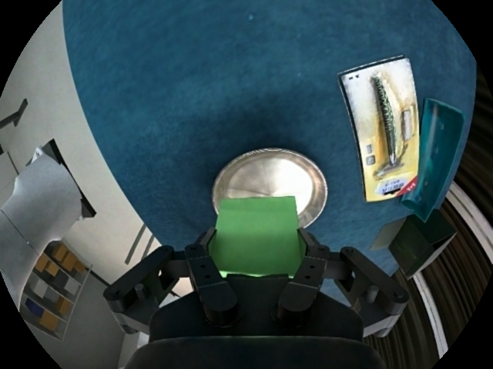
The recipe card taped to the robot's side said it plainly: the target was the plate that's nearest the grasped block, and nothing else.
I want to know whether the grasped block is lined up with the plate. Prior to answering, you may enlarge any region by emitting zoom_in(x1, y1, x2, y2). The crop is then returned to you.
zoom_in(140, 100, 370, 330)
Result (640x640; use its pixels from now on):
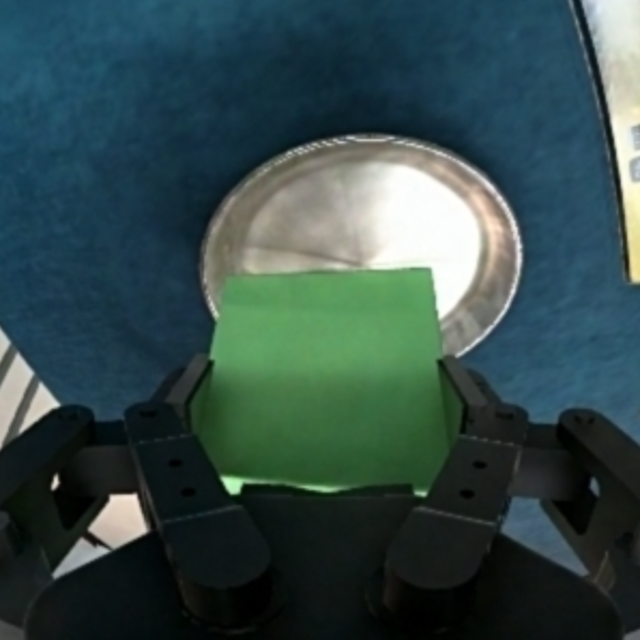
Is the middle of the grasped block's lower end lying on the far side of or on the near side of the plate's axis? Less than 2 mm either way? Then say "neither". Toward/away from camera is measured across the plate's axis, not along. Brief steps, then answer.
Leading end at [328, 327], plate at [363, 286]
Gap along the axis ≈ 26.8 mm
Pushed straight in, it lands at [327, 281]
Its miss has a component of 7.5 px to the near side
Scale that way ≈ 1.77 px/mm
Offset = 7.5 / 1.77 = 4.2 mm
So: Near side
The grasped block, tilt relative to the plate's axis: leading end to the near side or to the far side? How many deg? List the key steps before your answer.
Leading end at [328, 327]
50 mm back along its center line: [332, 446]
If it were straight, that would be at [330, 441]
The difference has a component of 4.8 px to the far side
At about 1.56 px/mm, that's 4.8 / 1.56 = 3.1 mm
Its tail end leans asin(3.1 / 50) = 4° that way, so its leading end points to the near side
So: Near side, 4°
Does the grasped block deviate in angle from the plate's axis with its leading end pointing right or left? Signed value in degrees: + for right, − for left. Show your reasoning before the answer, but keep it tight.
Leading end at [328, 327]
50 mm back along its center line: [332, 446]
If it were straight, that would be at [330, 441]
The difference has a component of 1.3 px right
At about 3.19 px/mm, that's 1.3 / 3.19 = 0.4 mm
Its tail end leans asin(0.4 / 50) = 0° that way
So: 0
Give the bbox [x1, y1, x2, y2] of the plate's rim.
[206, 145, 513, 380]
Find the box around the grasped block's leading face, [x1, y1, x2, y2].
[223, 265, 431, 374]
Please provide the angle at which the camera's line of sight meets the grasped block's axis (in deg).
50°
